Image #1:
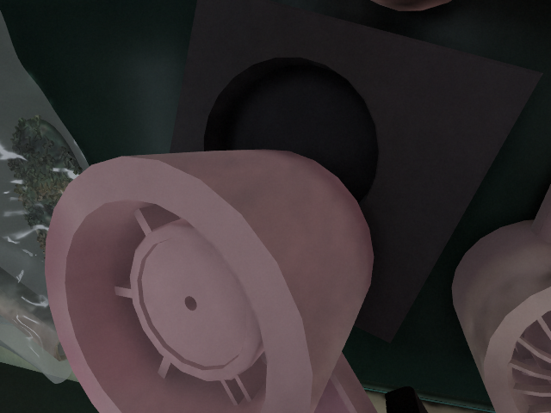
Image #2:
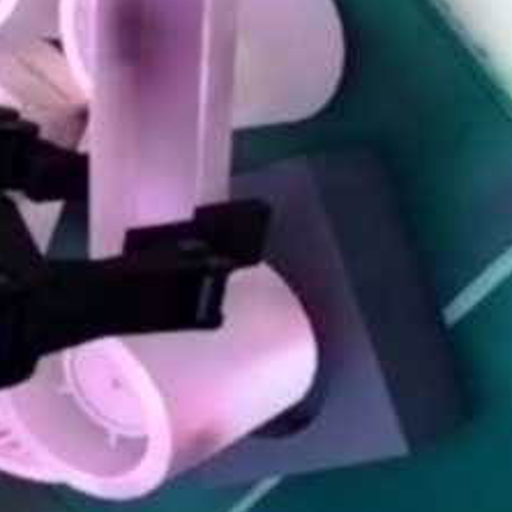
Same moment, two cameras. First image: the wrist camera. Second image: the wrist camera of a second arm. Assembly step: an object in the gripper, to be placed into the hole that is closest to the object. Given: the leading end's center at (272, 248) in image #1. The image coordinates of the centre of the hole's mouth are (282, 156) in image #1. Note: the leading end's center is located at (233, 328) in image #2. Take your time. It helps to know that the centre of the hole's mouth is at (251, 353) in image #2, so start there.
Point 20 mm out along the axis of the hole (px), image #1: (260, 163)
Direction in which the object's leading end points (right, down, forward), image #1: [0.45, -0.19, 0.88]
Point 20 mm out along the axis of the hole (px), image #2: (195, 373)
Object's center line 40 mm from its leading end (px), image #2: (105, 388)
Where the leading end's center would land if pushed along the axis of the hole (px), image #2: (291, 309)
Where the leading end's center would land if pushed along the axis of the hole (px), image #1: (292, 227)
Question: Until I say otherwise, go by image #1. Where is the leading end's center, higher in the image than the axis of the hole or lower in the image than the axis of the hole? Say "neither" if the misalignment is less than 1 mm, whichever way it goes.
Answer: Lower
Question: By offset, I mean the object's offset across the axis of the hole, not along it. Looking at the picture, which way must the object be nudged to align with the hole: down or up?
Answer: Up
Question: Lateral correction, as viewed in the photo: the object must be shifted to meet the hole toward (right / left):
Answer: Left
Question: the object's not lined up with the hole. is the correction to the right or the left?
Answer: to the left
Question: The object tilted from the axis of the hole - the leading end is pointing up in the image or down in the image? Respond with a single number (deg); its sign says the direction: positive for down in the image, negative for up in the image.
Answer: 3.1
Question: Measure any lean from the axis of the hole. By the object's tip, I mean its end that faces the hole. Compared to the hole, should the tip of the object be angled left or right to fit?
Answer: Left.
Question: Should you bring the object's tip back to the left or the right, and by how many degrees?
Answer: The left, 6.6°
